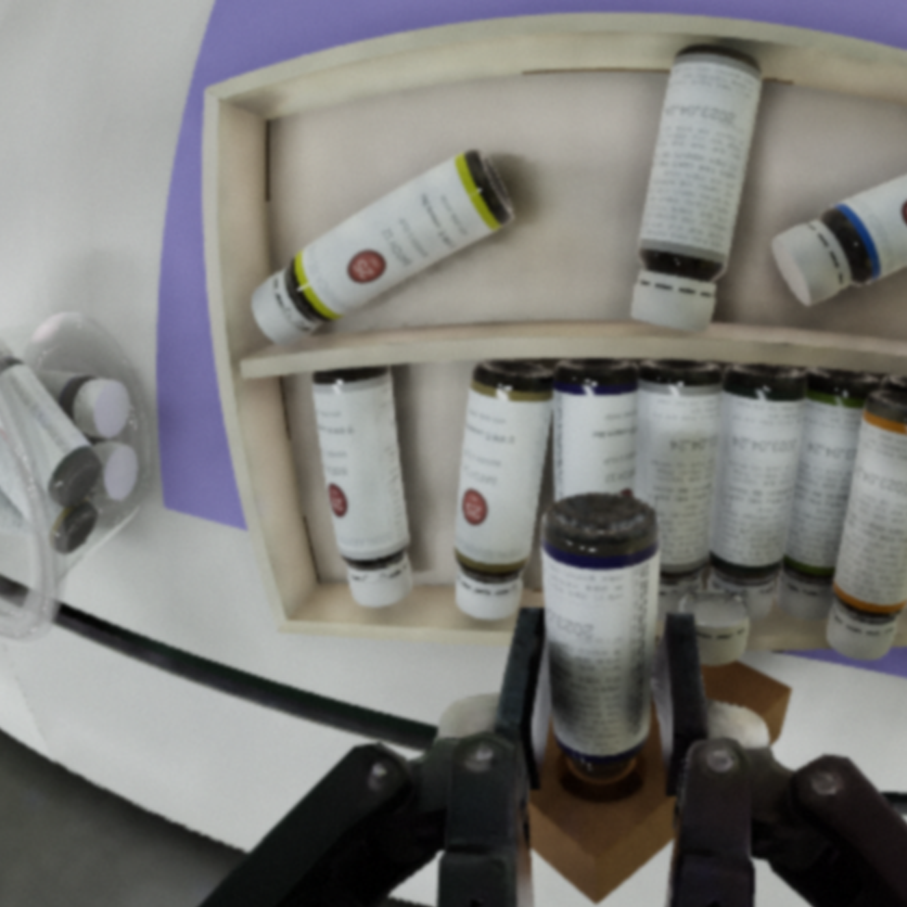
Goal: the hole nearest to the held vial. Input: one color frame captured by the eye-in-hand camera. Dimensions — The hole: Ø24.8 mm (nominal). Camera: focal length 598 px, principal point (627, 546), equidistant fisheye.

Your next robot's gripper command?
Shift the held vial 0.6 mm farther from the camera. Then guide it straight in.
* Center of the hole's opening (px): (601, 767)
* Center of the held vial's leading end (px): (601, 757)
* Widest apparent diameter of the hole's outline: 92 px
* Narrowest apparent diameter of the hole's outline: 67 px
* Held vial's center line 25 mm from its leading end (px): (600, 686)
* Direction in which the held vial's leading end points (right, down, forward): [-0.02, 0.89, 0.46]
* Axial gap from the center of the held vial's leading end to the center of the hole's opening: 4.6 mm
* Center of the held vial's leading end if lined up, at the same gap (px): (601, 756)
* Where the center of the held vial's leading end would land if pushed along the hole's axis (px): (601, 769)
